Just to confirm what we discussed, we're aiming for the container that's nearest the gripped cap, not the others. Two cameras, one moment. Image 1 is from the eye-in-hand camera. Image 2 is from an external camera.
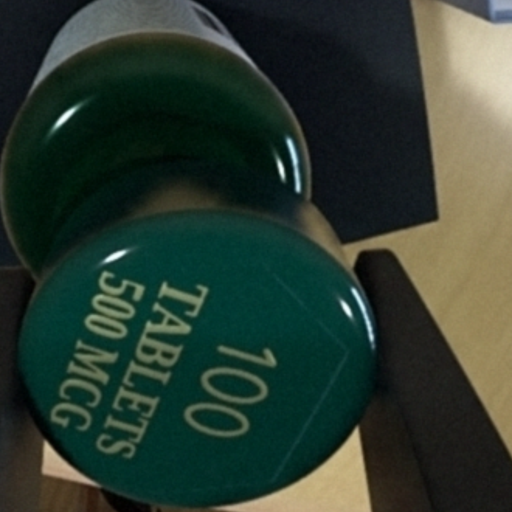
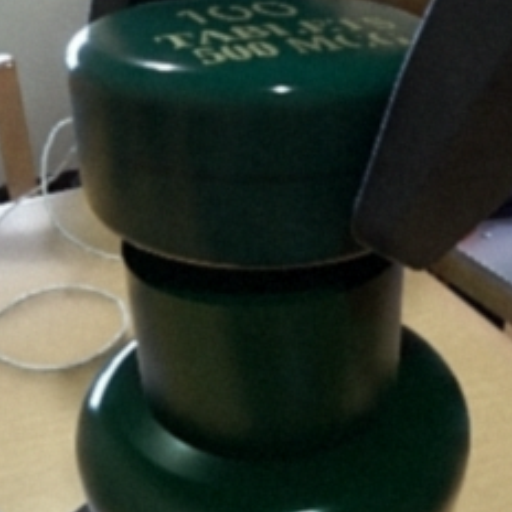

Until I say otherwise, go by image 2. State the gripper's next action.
Tilt the gripped cap's rear end 2.9° left and 2.7° to the far side, pivoting on its leading end. Move the gripped cap 4.8 mm to the near side. Then guide it straight on.
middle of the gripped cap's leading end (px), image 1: [195, 304]
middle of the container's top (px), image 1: [165, 268]
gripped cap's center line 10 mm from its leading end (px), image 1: [197, 347]
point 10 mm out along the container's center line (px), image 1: [169, 306]
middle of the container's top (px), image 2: [262, 231]
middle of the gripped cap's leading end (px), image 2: [260, 178]
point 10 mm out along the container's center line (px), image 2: [257, 144]
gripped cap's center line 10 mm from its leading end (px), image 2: [259, 94]
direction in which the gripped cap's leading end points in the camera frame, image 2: [0.03, 0.85, 0.52]
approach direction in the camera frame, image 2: [0.07, 0.87, 0.48]
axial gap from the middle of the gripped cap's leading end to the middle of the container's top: 4.2 mm
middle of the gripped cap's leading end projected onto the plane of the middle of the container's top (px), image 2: [262, 212]
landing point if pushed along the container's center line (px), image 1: [192, 288]
